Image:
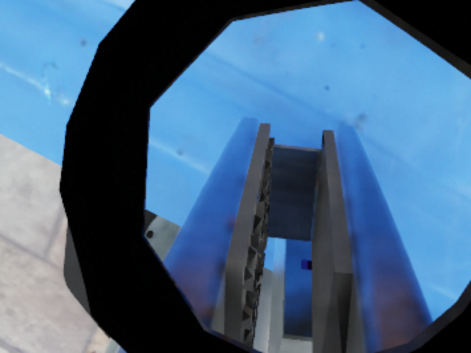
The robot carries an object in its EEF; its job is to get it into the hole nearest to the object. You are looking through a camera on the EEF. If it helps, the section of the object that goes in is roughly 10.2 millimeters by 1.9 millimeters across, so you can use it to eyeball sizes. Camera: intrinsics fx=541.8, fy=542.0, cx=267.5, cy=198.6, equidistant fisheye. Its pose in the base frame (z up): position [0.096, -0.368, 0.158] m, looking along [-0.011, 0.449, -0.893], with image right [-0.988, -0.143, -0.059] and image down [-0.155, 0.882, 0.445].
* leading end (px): (288, 239)
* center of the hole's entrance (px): (333, 268)
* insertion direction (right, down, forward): [-0.14, 0.88, 0.45]
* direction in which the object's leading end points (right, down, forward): [-0.07, 0.89, 0.46]
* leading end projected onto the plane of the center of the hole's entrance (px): (282, 269)

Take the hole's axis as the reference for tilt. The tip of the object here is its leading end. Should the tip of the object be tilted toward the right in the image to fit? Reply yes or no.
no

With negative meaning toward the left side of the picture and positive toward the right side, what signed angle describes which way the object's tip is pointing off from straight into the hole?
+4°

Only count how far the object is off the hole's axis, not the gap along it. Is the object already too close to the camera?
Yes

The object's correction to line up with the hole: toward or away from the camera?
Away

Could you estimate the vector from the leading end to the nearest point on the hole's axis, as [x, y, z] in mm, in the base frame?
[-10.9, 0.0, -3.5]

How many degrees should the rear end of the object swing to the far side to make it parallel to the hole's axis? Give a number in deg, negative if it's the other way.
1

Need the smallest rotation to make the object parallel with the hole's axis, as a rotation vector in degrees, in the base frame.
[0, 0, -4]

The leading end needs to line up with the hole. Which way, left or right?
right

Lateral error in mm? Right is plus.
-10.4 mm

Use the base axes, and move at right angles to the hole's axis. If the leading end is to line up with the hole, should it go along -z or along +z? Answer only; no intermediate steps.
-z
